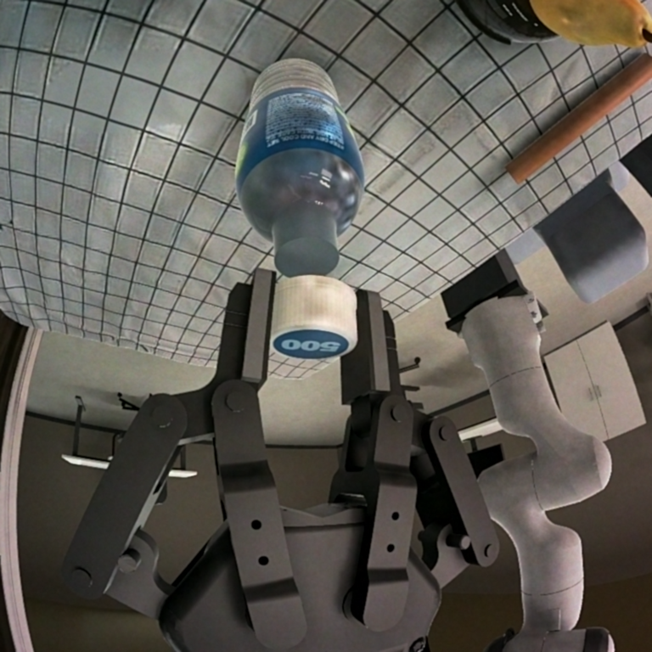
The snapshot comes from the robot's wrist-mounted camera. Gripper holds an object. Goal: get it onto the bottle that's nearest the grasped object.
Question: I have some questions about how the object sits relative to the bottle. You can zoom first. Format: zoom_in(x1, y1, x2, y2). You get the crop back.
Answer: zoom_in(190, 210, 390, 410)
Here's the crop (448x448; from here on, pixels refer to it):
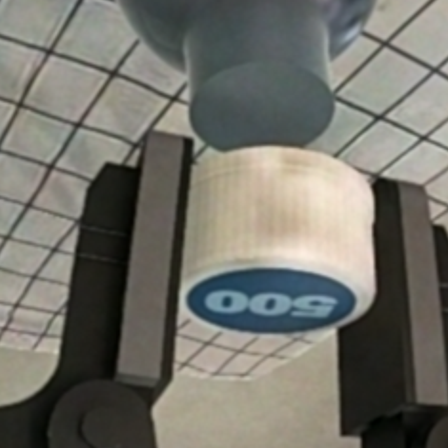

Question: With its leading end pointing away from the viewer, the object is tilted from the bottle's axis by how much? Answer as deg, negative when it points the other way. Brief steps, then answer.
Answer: If it were straight, the object would be seen about 56° from end-on
It's seen about 59° from end-on
Its rear end leans 59 - 56 = 3° away from the viewer, so its leading end points toward the viewer
Final answer: -3

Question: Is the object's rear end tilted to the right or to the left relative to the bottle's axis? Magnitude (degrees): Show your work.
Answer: Leading end at [272, 203]
10 mm back along its center line: [271, 260]
If it were straight, that would be at [277, 258]
The difference has a component of 6.2 px to the left
At about 6.72 px/mm, that's 6.2 / 6.72 = 0.9 mm
Its rear end leans asin(0.9 / 10) = 5° that way, so its leading end points to the right
Final answer: left, 5°

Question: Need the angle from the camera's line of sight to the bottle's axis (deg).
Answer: 49°

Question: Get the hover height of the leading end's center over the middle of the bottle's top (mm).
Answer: 18.6 mm

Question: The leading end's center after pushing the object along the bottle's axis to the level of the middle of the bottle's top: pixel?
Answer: [263, 114]
